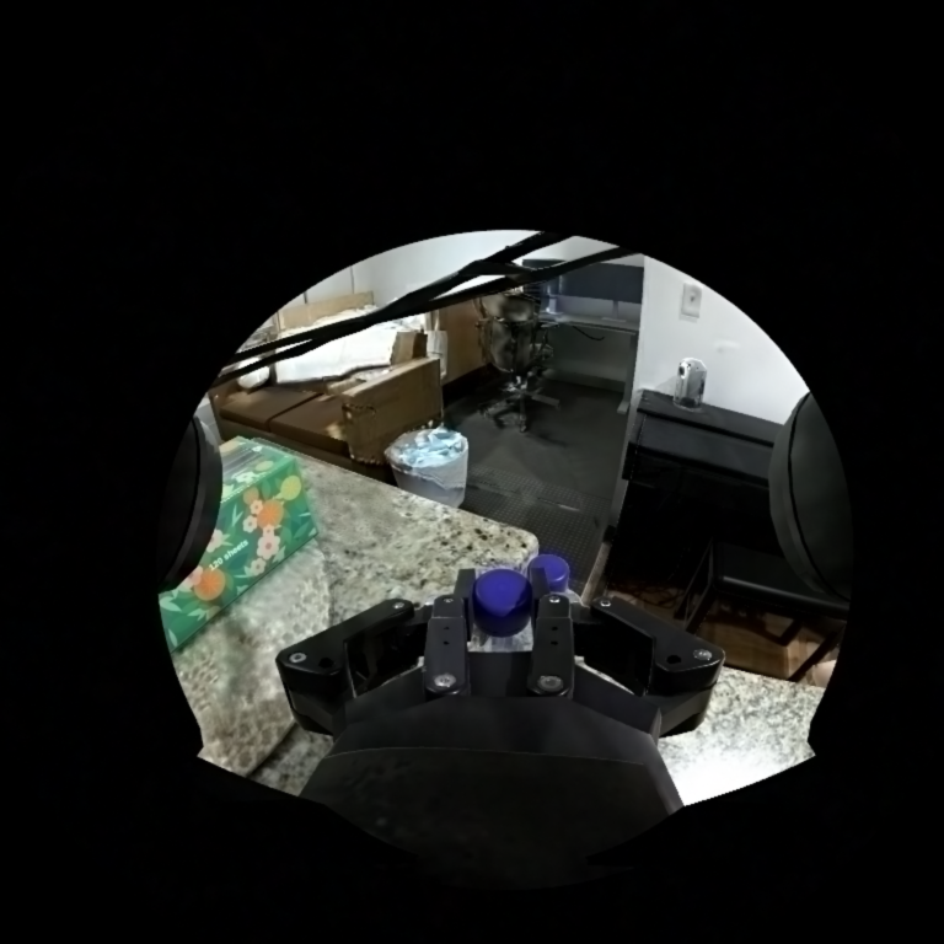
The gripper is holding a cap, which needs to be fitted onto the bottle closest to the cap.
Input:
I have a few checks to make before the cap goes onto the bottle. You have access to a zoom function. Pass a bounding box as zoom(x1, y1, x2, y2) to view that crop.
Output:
zoom(430, 570, 560, 700)
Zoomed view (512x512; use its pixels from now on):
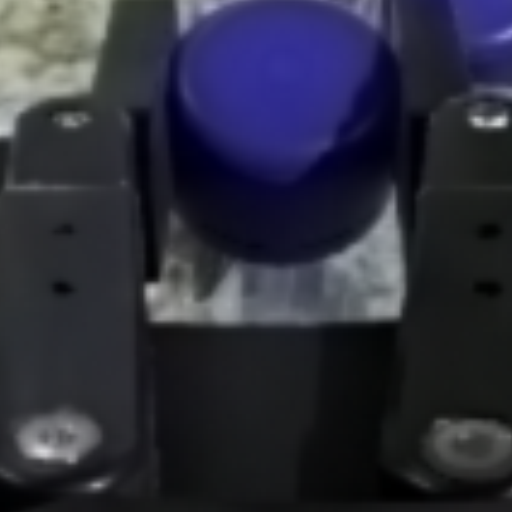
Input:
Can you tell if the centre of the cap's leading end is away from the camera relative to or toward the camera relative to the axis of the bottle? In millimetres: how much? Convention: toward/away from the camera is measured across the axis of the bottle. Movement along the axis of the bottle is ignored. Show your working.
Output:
Leading end at (279, 173), bottle at (287, 316)
Gap along the axis ≈ 30.8 mm
Pushed straight on, it lands at (272, 300)
Its miss has a component of 15.7 px away from the camera
Scale that way ≈ 5.86 px/mm
Offset = 15.7 / 5.86 = 2.7 mm
So: 2.7 mm away
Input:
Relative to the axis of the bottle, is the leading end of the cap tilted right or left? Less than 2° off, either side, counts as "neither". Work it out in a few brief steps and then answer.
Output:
Leading end at (279, 173)
20 mm back along its center line: (284, 71)
If it were straight, that would be at (283, 71)
The difference has a component of 0.6 px right
At about 8.5 px/mm, that's 0.6 / 8.5 = 0.1 mm
Its back end leans asin(0.1 / 20) = 0° that way
So: neither
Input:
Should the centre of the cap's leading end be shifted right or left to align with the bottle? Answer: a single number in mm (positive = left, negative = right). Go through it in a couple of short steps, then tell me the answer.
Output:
Leading end at (279, 173), bottle at (287, 316)
Gap along the axis ≈ 30.8 mm
Pushed straight on, it lands at (272, 300)
Its miss has a component of 15.5 px left
Scale that way ≈ 7.06 px/mm
Offset = 15.5 / 7.06 = 2.2 mm
So: -2.2
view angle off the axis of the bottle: 31°
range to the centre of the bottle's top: 21.5 cm
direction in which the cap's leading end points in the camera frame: [0.02, 0.86, 0.52]
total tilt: 0°
